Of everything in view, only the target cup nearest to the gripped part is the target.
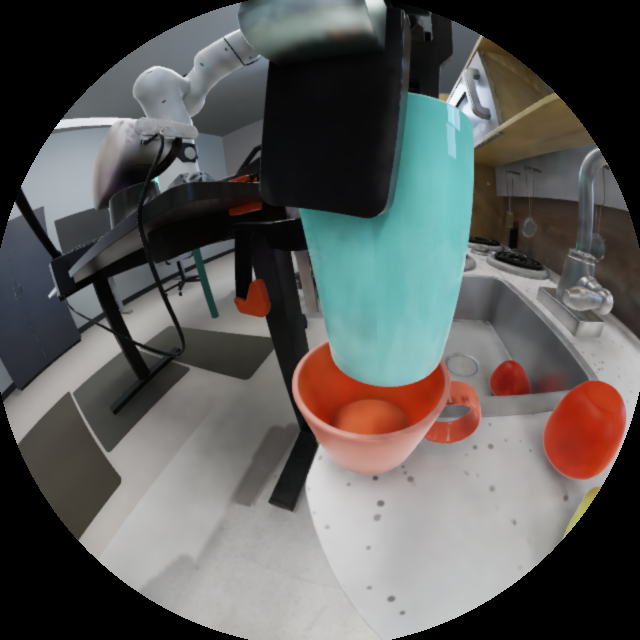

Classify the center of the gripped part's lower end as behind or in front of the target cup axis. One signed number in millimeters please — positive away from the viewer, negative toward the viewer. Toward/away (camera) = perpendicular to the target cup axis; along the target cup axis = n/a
-0.4
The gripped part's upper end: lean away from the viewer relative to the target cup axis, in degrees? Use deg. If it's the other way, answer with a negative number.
0
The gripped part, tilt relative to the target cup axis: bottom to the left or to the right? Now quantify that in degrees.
0 degrees
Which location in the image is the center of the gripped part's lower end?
x=386, y=349
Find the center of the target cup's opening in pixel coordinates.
x=371, y=371
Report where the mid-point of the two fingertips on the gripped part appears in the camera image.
x=357, y=210
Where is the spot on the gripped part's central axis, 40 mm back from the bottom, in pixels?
x=386, y=223
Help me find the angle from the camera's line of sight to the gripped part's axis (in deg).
54 degrees
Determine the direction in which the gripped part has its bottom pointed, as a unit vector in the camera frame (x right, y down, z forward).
[0.12, 0.88, 0.46]
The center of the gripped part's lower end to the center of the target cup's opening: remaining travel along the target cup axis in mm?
10.2 mm
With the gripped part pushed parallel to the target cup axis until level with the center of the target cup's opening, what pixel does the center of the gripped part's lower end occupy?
x=385, y=372
